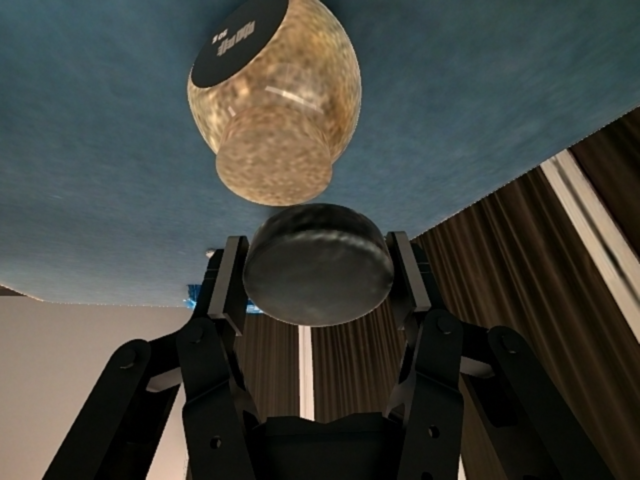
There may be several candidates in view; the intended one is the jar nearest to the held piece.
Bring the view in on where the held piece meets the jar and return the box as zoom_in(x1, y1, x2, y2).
zoom_in(200, 100, 460, 360)
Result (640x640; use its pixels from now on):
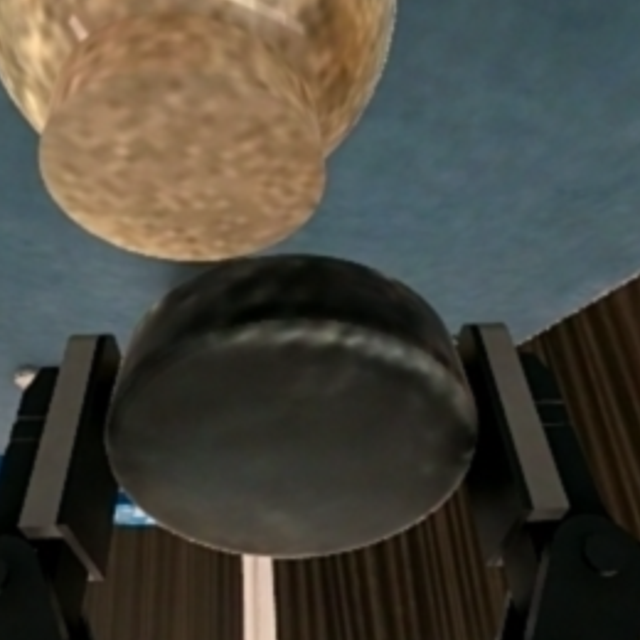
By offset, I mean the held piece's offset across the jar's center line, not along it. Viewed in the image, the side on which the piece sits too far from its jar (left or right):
Right
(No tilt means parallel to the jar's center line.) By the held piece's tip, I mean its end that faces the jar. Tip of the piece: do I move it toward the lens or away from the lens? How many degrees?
Toward the lens, 24°
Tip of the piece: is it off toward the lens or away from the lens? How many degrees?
Away from the lens, 24°
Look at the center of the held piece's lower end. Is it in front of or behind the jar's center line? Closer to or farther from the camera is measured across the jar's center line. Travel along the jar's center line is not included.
Behind
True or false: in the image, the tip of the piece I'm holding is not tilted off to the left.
True
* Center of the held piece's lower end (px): [290, 395]
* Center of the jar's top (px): [187, 184]
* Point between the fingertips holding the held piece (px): [289, 362]
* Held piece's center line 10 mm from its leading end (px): [292, 434]
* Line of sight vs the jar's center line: 50 degrees
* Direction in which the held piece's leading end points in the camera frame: [-0.04, -0.65, 0.76]
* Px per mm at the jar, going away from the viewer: 3.4
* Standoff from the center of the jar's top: 38.4 mm
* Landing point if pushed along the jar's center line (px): [282, 232]
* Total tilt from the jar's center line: 24 degrees
